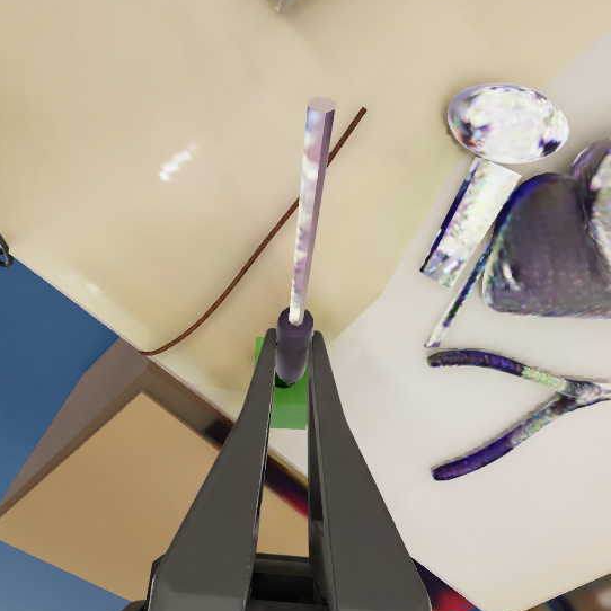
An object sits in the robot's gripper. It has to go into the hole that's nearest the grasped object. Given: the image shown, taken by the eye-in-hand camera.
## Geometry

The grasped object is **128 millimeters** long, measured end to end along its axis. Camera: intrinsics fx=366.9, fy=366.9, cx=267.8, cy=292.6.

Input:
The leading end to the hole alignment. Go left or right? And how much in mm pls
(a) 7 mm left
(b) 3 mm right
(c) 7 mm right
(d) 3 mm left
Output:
d
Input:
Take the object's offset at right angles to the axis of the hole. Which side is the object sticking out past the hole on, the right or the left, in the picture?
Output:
right
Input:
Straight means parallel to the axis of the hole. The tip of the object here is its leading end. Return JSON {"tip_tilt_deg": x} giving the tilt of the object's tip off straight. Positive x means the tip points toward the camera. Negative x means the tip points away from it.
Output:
{"tip_tilt_deg": -5}
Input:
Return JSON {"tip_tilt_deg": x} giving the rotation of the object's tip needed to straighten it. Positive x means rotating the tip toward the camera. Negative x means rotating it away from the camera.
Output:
{"tip_tilt_deg": 5}
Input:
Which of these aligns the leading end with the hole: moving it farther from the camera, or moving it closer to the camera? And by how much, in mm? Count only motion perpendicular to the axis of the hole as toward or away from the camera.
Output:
0 mm
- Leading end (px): (289, 371)
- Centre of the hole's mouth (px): (283, 373)
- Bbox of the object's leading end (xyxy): [277, 358, 302, 384]
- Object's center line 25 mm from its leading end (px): (292, 351)
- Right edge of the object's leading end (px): (302, 372)
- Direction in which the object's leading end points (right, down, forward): [0.01, 0.51, 0.86]
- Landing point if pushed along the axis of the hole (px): (289, 373)
